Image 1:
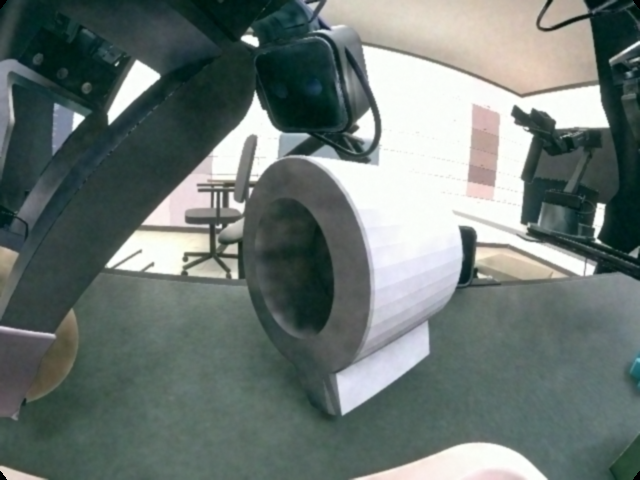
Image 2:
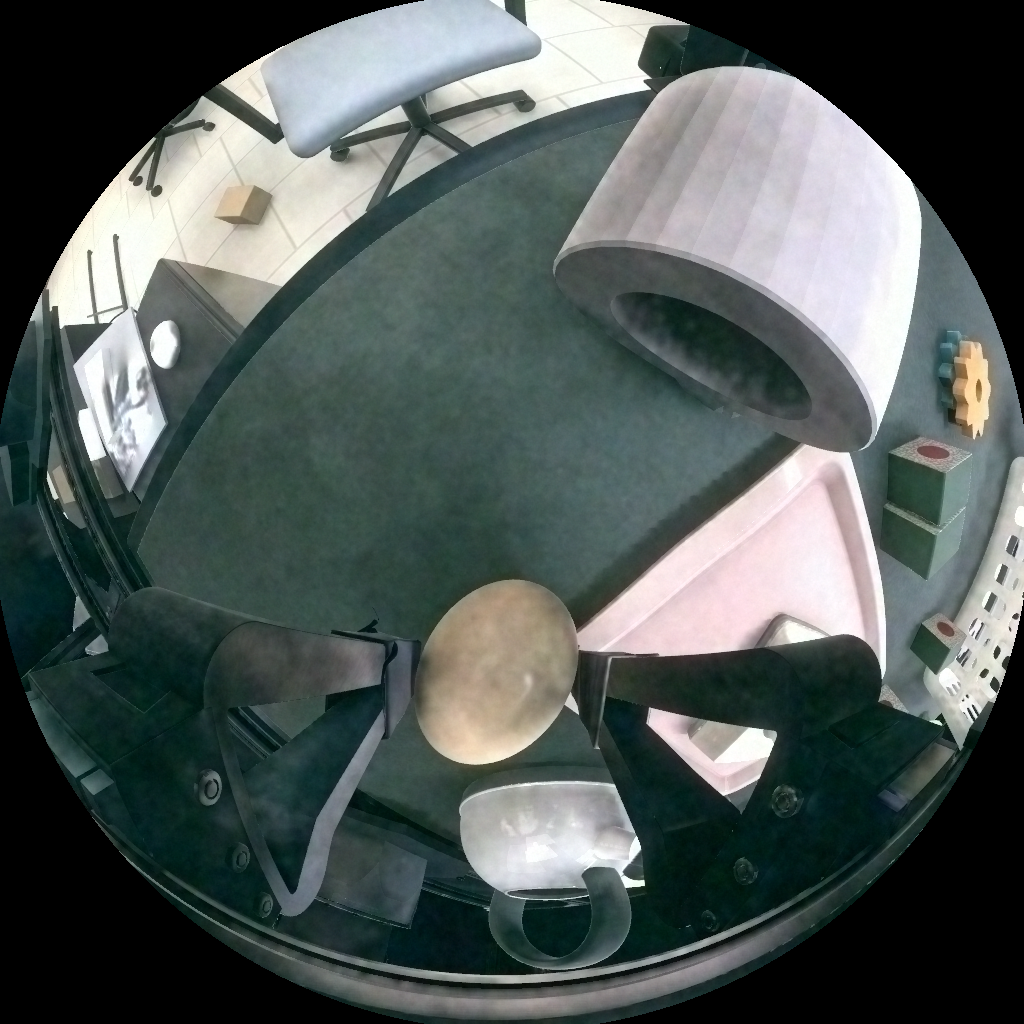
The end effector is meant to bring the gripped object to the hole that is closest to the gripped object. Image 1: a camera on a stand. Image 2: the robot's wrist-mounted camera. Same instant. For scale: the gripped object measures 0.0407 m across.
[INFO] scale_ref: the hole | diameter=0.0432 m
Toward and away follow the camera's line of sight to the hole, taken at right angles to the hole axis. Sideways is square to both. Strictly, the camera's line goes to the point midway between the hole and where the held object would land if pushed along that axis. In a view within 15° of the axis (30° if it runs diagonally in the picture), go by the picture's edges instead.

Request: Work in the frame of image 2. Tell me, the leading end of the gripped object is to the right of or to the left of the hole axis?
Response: Left

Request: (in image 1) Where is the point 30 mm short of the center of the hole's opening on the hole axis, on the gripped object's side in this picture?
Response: [187, 286]

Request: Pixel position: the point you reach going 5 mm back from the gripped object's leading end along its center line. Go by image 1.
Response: [61, 333]

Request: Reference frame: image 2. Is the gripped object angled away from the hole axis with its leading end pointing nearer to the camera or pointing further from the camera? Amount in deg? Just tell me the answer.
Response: 12° further

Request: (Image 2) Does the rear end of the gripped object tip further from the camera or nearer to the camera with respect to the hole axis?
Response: Nearer

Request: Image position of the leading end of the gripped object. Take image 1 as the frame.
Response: [77, 335]

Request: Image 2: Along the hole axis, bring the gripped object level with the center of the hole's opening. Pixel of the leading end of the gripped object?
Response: [673, 352]

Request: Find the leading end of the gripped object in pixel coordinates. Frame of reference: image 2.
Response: [541, 588]

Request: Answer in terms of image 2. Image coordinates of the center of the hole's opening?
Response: [710, 359]

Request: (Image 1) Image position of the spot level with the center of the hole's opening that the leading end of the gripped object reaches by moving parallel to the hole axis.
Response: [278, 296]

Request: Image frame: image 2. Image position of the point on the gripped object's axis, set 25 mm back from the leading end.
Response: [499, 665]

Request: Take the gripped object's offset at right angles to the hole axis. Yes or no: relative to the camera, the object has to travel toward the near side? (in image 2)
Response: Yes

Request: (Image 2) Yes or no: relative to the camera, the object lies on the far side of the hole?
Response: Yes

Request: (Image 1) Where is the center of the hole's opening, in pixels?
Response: [286, 269]

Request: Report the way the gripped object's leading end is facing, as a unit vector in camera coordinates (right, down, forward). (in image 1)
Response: [0.73, 0.12, 0.67]

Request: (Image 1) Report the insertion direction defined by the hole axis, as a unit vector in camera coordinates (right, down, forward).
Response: [0.77, -0.09, 0.62]

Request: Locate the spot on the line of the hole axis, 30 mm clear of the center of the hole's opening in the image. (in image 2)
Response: [638, 493]

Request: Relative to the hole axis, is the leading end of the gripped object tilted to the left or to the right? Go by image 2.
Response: Left

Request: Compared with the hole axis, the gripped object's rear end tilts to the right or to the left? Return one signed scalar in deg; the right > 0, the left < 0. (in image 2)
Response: 5

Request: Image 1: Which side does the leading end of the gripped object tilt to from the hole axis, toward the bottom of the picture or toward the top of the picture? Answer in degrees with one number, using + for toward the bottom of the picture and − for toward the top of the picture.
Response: 11

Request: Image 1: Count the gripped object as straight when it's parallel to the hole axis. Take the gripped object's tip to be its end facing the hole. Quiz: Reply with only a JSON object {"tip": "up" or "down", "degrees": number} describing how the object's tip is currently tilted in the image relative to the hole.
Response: {"tip": "down", "degrees": 11}
